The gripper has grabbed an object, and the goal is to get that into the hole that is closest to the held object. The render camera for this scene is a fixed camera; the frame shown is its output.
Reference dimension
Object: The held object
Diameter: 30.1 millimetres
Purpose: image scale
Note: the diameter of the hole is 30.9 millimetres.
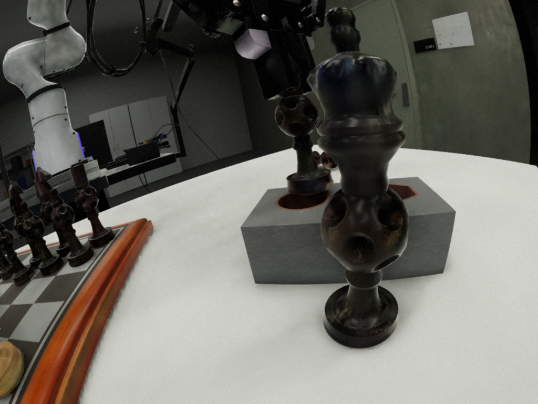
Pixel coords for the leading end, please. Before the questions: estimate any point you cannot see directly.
(310, 187)

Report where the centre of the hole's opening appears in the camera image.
(302, 198)

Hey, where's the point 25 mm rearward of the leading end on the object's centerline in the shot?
(304, 149)

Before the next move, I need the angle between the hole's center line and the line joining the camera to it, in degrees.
69 deg

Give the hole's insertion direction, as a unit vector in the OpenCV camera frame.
[0.17, 0.92, 0.34]

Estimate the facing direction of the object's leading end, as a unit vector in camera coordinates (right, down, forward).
[0.21, 0.93, 0.30]

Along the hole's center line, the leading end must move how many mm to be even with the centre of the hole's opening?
4.4 mm

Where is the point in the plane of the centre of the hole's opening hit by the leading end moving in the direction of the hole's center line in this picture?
(311, 194)

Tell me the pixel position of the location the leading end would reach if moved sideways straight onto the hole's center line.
(301, 192)

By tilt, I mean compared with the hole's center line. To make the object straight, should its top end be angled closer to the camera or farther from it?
It should be angled closer to the camera.

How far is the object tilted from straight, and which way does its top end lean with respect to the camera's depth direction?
2 degrees, top end away from the camera

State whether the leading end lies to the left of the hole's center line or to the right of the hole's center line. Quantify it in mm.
right, 6.1 mm

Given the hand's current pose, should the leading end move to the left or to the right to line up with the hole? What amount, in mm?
left, 6.1 mm

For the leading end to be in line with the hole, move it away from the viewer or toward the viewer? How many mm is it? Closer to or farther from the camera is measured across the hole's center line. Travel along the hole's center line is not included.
toward, 6.6 mm

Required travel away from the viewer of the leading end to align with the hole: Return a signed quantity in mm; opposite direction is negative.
-6.6

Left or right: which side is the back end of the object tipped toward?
Left
